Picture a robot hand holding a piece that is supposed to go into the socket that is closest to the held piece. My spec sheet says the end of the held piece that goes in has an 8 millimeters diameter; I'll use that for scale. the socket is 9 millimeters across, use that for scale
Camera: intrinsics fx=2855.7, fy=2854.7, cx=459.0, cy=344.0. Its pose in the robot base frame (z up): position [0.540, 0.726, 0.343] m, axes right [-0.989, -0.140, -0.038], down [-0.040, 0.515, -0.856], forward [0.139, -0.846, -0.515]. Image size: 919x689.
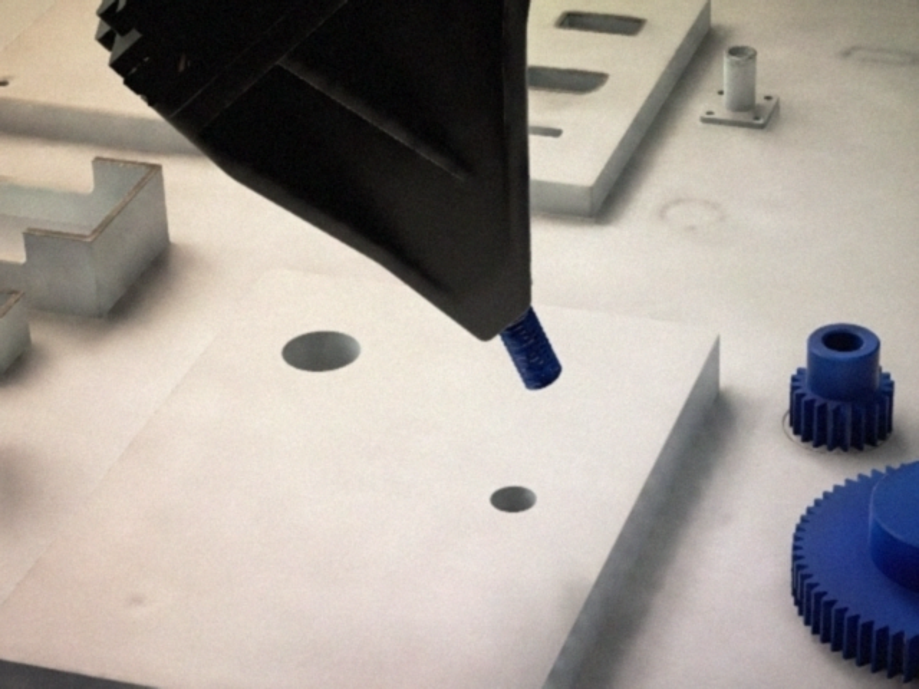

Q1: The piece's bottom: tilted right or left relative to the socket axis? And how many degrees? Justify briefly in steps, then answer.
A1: Bottom at (543, 377)
10 mm back along its center line: (523, 336)
If it were straight, that would be at (542, 332)
The difference has a component of 19.4 px left
At about 5.28 px/mm, that's 19.4 / 5.28 = 3.7 mm
Its top leans asin(3.7 / 10) = 22° that way, so its bottom points right
Answer: right, 22 deg
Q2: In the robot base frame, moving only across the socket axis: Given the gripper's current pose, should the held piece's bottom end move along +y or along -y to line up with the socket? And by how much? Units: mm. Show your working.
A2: Move right ≈ -6.6 mm, along [-0.99, -0.14, 0.00]
Move to the far side ≈ 0.6 mm, along [0.14, -0.99, 0.00]
y: -6.6 × -0.14 + 0.6 × -0.99 = 0.3 mm
Answer: +y, 0.3 mm
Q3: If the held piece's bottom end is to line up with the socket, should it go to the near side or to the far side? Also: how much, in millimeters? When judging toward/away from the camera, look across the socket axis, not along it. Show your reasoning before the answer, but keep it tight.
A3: Bottom at (543, 377), socket at (513, 499)
Gap along the axis ≈ 28.2 mm
Pushed straight in, it lands at (547, 499)
Its miss has a component of 1.7 px to the near side
Scale that way ≈ 2.86 px/mm
Offset = 1.7 / 2.86 = 0.6 mm
Answer: far side, 0.6 mm
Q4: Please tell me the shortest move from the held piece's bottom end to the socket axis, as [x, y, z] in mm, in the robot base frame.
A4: [6.6, 0.3, 0.0]
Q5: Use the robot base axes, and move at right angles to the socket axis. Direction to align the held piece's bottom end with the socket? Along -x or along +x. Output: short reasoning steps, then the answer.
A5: Move right ≈ -6.6 mm, along [-0.99, -0.14, 0.00]
Move to the far side ≈ 0.6 mm, along [0.14, -0.99, 0.00]
x: -6.6 × -0.99 + 0.6 × 0.14 = 6.6 mm
Answer: +x
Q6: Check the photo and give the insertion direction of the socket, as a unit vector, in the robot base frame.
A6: [0.00, 0.00, -1.00]
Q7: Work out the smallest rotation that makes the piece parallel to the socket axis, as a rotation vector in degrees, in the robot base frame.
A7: [3, -21, 0]
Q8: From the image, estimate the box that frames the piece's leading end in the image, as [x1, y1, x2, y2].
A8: [524, 364, 563, 390]
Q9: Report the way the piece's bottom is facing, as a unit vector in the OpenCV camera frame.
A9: [0.40, 0.78, 0.48]
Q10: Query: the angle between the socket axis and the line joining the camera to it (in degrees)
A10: 56 deg
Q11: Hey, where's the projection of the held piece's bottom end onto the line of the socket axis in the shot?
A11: (509, 376)
